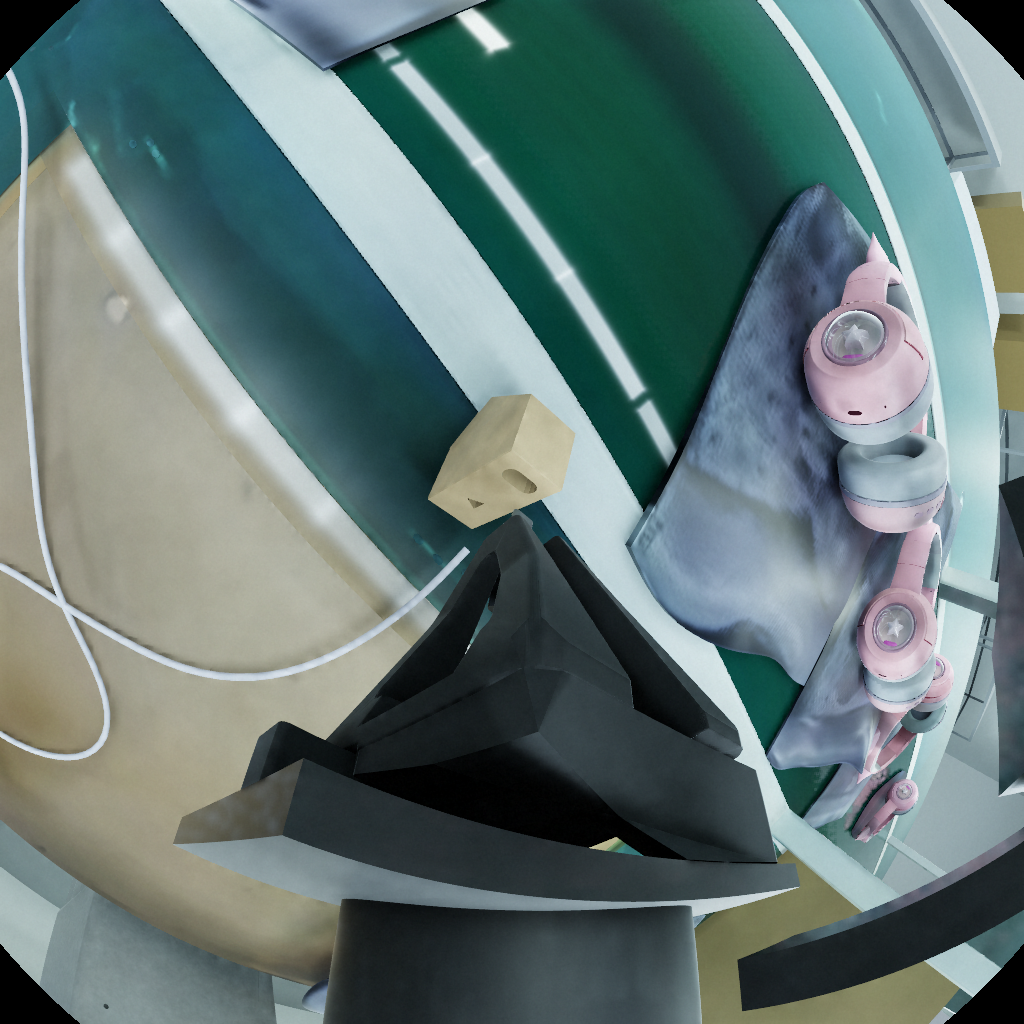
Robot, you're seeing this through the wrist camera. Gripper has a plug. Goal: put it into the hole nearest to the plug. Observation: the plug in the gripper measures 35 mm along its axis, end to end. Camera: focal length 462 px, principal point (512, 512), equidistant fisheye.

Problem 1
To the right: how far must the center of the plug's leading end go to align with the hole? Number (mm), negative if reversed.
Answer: -4
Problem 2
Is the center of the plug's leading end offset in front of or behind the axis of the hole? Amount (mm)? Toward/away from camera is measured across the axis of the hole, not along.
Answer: Behind, 4 mm
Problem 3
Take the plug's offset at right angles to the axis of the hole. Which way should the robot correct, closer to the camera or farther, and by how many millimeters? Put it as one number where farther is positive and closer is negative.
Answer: -4 mm
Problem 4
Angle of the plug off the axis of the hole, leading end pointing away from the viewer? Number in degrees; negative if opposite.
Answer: +7
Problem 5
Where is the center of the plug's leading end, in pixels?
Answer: (523, 516)
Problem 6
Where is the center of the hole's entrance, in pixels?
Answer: (519, 481)
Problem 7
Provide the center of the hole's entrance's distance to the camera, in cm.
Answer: 14.9 cm
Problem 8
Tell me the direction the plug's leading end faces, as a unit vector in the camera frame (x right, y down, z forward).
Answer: [0.24, -0.73, 0.64]
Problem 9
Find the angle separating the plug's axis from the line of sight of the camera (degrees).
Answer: 51°
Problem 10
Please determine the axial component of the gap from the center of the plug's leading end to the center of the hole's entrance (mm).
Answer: 10 mm
